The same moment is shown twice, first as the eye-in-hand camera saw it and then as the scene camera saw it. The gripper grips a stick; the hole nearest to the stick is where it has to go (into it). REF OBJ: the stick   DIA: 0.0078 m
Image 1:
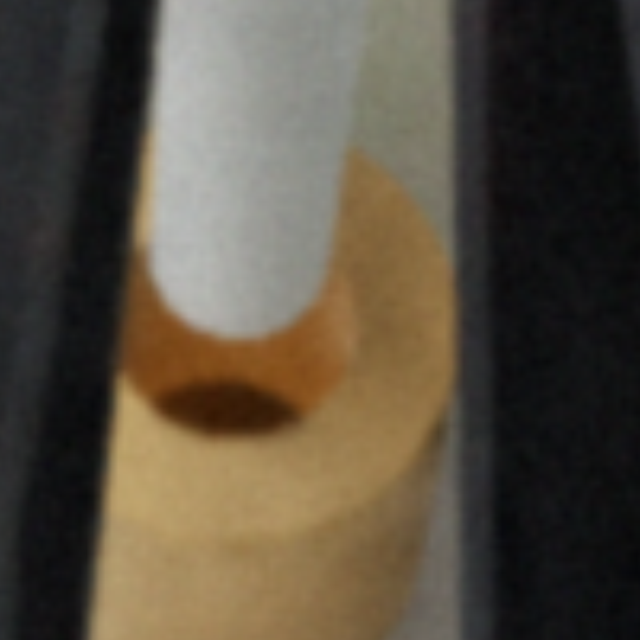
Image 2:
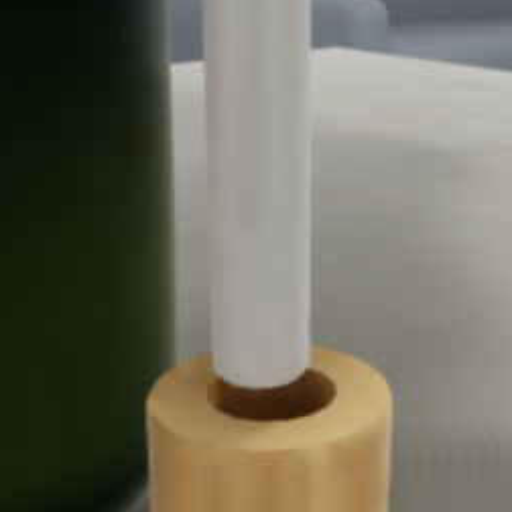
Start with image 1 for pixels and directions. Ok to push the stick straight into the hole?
No. Move the stick 2 mm toward the camera. Then push it straight in.
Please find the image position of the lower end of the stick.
(238, 262)
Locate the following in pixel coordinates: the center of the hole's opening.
(232, 321)
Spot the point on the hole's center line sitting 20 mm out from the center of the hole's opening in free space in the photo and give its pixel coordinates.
(245, 147)
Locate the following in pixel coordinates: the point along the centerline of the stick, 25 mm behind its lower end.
(262, 30)
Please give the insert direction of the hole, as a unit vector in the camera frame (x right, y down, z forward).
[-0.02, 0.44, 0.90]
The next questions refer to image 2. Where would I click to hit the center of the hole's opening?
(272, 391)
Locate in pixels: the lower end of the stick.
(261, 370)
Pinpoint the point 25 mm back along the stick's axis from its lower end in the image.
(257, 70)
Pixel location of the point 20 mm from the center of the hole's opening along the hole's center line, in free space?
(272, 164)
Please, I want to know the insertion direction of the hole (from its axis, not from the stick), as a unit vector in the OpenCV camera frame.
[-0.06, 0.95, 0.31]
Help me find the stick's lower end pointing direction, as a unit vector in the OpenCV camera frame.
[-0.05, 0.95, 0.31]
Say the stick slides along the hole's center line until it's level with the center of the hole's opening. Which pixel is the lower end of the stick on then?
(261, 399)
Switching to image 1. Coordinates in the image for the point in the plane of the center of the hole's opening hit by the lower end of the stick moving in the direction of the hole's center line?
(236, 284)
